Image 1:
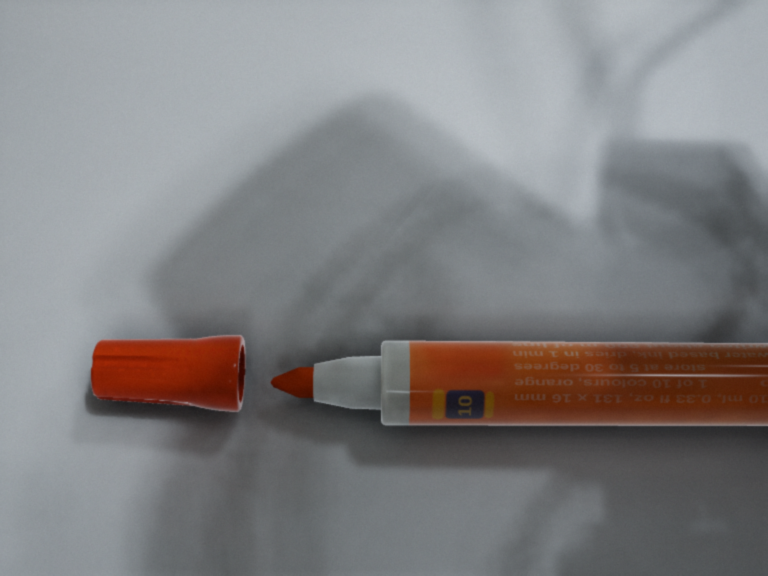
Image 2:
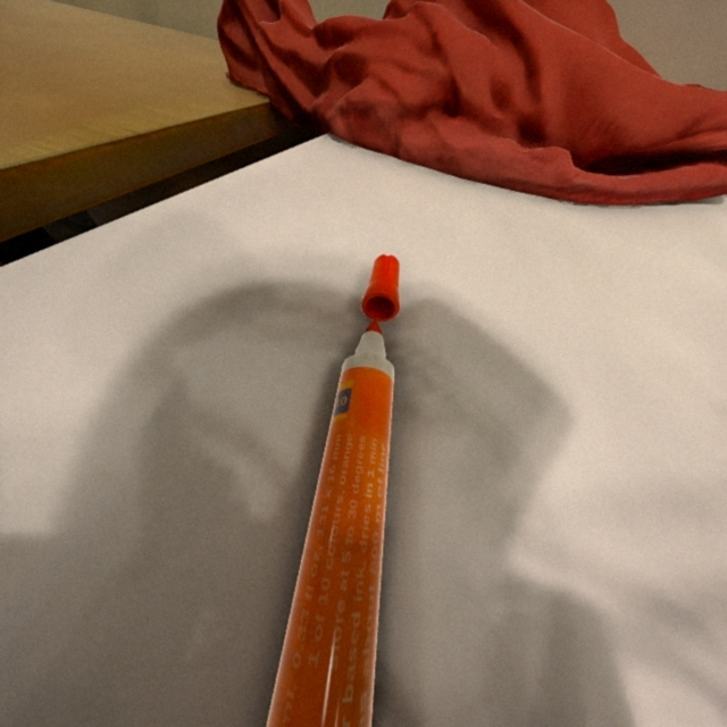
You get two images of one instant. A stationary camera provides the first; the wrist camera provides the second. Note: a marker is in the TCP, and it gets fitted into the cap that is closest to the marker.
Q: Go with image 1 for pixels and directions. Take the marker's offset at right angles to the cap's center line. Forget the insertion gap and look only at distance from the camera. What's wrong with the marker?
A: Too far from the camera.

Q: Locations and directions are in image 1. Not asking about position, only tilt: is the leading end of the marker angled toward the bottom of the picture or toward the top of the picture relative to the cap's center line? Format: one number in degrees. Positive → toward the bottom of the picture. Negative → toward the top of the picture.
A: 1

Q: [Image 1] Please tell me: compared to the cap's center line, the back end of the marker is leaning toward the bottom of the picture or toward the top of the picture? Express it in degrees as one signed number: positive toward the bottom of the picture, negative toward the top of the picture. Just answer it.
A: -1

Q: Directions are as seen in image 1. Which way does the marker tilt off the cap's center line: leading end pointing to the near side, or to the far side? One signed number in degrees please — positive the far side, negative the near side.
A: 1

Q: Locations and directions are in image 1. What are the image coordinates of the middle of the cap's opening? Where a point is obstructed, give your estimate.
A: (241, 373)

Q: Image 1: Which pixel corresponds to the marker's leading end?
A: (270, 382)

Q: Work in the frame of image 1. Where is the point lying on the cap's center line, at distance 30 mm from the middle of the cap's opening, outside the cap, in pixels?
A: (396, 377)

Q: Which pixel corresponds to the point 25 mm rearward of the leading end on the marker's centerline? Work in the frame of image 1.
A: (398, 382)

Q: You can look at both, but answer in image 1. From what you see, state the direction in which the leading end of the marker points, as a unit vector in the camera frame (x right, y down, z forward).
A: [-1.00, 0.00, 0.00]

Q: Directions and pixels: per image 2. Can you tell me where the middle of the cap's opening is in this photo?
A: (380, 308)

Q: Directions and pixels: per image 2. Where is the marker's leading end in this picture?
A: (375, 321)

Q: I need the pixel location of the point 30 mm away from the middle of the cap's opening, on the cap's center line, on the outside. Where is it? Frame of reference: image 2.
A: (370, 375)

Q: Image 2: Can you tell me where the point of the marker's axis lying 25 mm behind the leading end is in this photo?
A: (367, 377)

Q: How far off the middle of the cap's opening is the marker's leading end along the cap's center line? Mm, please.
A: 5.5 mm

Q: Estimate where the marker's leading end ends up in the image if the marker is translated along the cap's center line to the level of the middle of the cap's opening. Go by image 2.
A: (376, 310)

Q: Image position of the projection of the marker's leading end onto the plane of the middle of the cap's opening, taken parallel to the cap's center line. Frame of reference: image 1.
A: (241, 381)

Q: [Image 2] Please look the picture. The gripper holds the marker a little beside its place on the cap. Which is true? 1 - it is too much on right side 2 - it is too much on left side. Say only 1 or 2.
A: 2

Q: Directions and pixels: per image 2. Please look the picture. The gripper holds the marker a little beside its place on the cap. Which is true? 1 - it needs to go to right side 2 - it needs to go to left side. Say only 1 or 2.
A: 1
